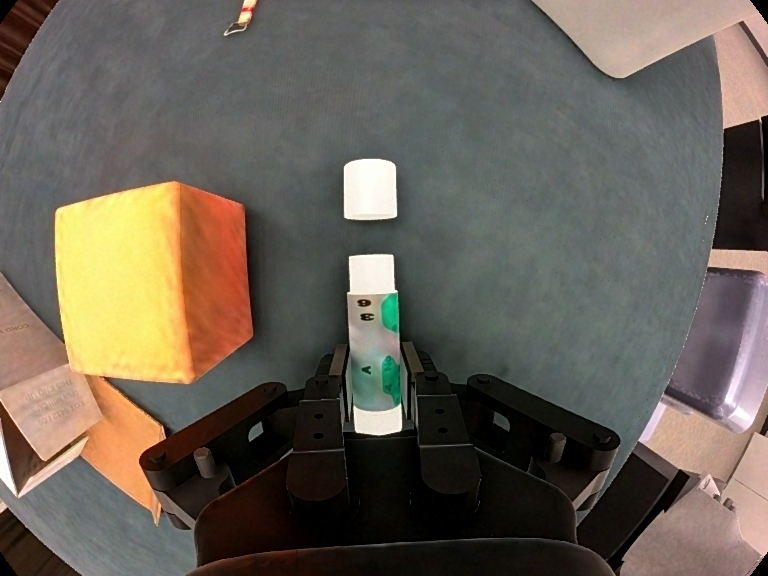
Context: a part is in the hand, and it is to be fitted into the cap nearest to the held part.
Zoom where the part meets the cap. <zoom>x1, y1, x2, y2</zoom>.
<zoom>240, 170, 520, 450</zoom>
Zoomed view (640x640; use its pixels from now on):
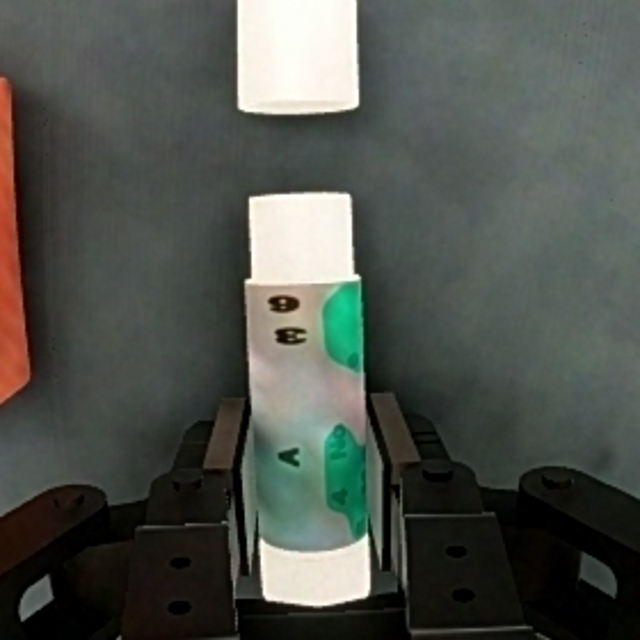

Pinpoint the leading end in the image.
(299, 196)

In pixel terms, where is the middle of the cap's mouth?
(298, 107)

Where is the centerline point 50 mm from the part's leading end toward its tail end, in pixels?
(309, 441)

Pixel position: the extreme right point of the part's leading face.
(350, 194)

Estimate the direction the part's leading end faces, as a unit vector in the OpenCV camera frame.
[-0.04, -1.00, -0.04]

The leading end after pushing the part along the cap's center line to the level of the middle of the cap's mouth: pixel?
(297, 108)

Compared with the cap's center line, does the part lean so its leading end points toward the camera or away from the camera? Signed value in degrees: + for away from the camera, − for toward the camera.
4

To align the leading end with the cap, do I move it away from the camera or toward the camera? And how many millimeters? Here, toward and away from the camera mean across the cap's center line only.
Unclear from this view: probably between 7.0 mm toward and 9.0 mm away. I'd look again from closer, or from another side.

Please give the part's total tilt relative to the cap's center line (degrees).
4 degrees
